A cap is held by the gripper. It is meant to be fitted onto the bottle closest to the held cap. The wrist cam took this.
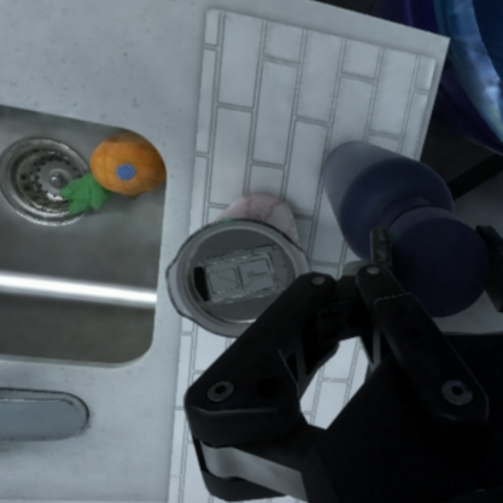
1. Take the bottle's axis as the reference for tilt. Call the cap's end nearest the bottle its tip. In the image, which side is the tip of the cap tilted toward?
Right
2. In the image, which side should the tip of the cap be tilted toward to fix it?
Left
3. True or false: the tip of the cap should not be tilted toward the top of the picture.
False
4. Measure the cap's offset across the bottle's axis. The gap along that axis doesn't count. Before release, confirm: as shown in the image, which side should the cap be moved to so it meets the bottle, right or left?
Right
